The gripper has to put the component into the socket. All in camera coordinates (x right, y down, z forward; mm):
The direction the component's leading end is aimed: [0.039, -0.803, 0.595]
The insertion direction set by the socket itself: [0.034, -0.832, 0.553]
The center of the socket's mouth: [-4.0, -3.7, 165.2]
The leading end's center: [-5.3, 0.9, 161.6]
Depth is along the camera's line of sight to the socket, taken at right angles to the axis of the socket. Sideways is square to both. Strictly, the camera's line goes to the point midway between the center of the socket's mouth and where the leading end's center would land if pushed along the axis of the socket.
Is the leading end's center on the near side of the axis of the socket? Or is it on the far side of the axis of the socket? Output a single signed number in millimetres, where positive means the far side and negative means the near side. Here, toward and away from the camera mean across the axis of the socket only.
-0.4
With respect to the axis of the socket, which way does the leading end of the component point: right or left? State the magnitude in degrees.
0 degrees
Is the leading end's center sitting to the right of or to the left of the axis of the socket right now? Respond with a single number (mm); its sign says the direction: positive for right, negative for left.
-1.1
